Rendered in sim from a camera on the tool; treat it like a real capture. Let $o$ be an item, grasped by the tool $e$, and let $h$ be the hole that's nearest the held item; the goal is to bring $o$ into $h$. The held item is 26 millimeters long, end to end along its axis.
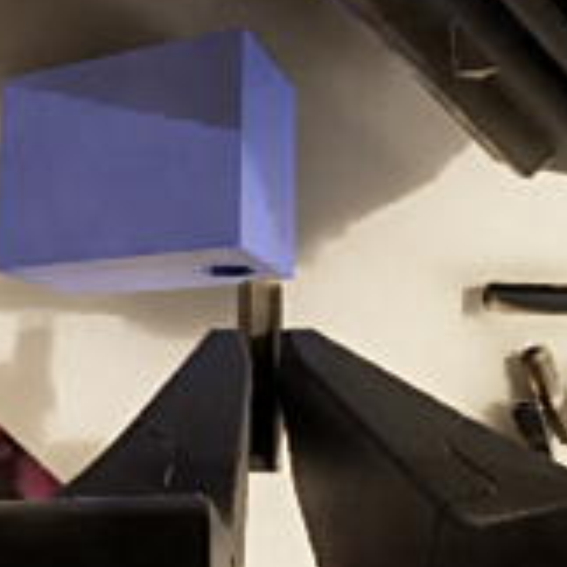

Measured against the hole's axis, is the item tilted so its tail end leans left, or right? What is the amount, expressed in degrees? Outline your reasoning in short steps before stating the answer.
Leading end at (260, 282)
20 mm back along its center line: (260, 427)
If it were straight, that would be at (258, 427)
The difference has a component of 1.3 px right
At about 7.4 px/mm, that's 1.3 / 7.4 = 0.2 mm
Its tail end leans asin(0.2 / 20) = 1° that way, so its leading end points left
=> right, 1 degree
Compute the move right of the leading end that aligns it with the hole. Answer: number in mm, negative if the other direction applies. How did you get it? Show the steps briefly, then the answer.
Leading end at (260, 282), hole at (227, 271)
Gap along the axis ≈ 2.6 mm
Pushed straight in, it lands at (260, 264)
Its miss has a component of 32.6 px right
Scale that way ≈ 6.96 px/mm
Offset = 32.6 / 6.96 = 4.7 mm
=> -4.7
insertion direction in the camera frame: [0.03, -0.98, 0.21]
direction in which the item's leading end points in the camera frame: [0.02, -0.98, 0.18]
